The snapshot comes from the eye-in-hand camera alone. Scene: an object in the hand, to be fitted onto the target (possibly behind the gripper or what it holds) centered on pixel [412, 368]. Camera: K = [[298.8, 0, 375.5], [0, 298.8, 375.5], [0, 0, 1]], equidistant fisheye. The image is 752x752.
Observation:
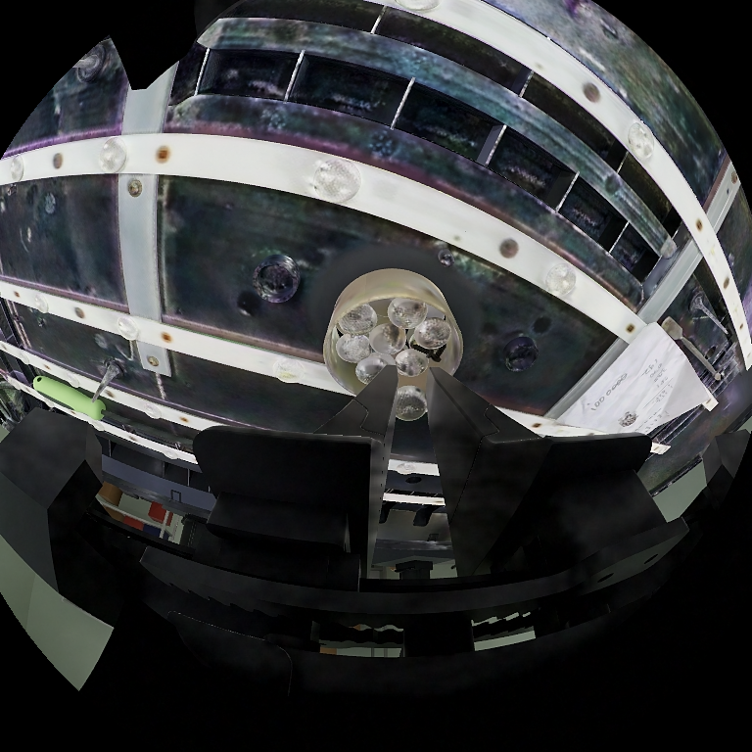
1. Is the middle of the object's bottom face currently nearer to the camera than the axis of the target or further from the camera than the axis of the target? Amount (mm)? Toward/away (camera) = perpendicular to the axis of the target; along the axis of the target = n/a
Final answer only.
0.2 mm further

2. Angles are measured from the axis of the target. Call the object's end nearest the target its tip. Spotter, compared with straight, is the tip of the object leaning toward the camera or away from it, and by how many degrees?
Away from the camera, 20°

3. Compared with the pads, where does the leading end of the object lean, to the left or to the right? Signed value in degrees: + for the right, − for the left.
1
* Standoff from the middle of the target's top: 19.1 mm
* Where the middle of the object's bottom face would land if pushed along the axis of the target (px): [405, 369]
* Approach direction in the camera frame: [0.00, -0.71, 0.71]
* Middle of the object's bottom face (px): [408, 402]
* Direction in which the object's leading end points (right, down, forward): [0.04, -0.42, 0.91]

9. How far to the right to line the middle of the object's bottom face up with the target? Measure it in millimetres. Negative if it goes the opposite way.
3.0
